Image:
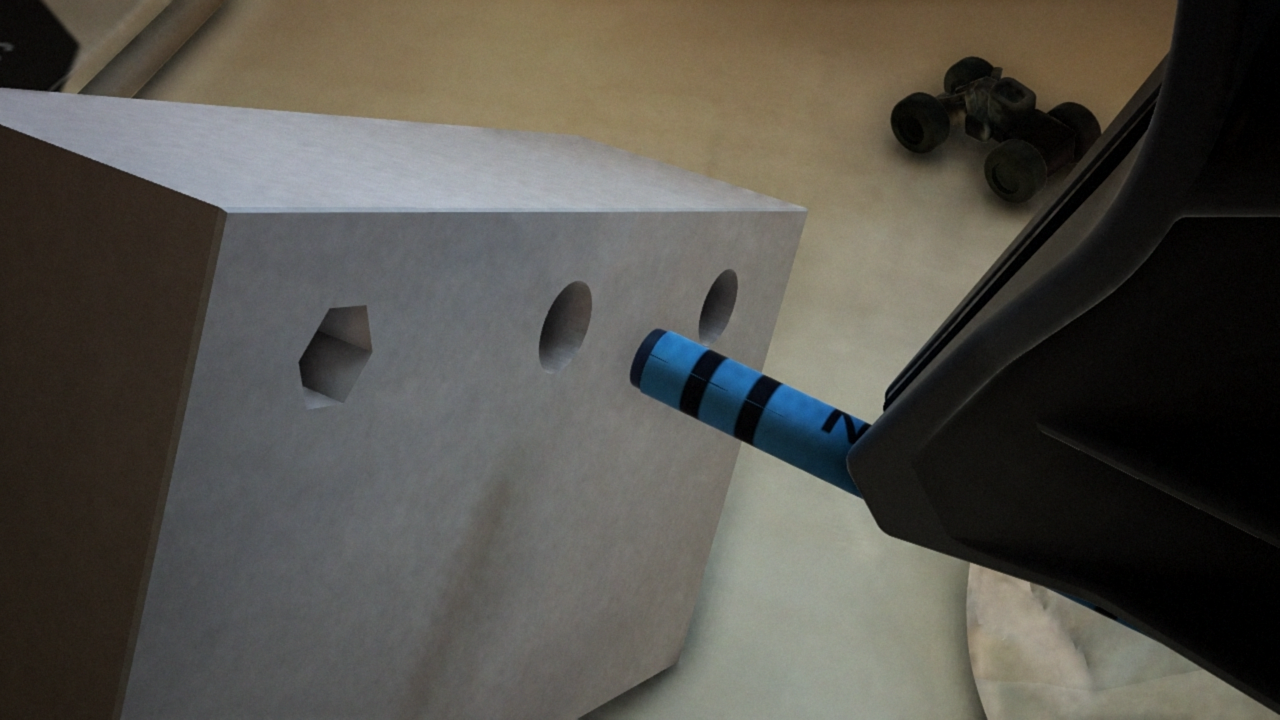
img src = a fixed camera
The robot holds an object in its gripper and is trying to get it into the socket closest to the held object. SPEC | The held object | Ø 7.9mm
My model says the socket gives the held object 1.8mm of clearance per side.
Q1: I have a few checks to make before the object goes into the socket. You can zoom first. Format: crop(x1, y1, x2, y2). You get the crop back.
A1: crop(530, 150, 900, 520)
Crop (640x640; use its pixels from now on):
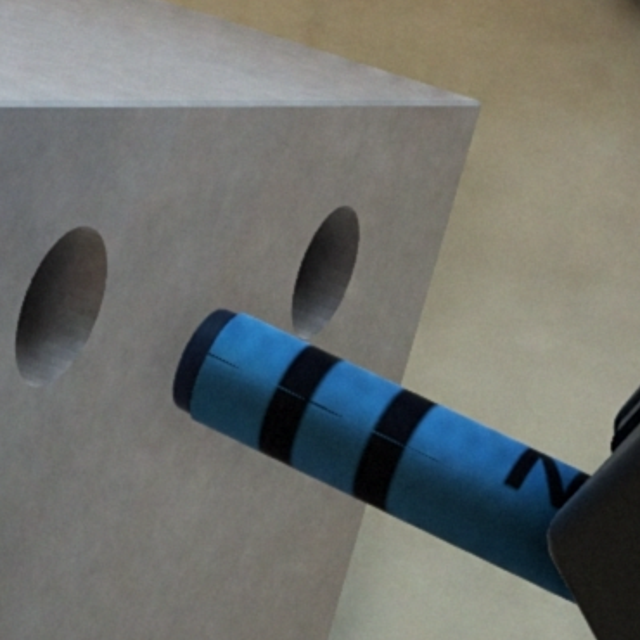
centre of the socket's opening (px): (62, 306)
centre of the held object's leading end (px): (196, 356)
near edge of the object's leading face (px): (180, 350)
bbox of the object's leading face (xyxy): [168, 305, 224, 405]
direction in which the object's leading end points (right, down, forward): [-0.86, -0.41, 0.29]
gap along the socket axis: 10.8 mm
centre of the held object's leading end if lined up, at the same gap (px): (197, 357)
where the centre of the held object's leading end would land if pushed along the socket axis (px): (60, 305)

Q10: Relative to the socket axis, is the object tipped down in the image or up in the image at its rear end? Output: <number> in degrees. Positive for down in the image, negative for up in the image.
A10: 4.7

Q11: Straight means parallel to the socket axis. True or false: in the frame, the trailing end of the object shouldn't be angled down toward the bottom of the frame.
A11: True

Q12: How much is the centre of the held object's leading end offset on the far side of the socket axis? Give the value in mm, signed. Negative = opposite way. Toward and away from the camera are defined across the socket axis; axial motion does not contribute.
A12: -0.3

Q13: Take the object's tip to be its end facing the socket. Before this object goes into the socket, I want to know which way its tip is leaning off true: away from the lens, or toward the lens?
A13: Toward the lens

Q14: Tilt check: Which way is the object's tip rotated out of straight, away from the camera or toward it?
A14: The tip is rotated 6.6° toward the camera.
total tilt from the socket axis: 8.0°
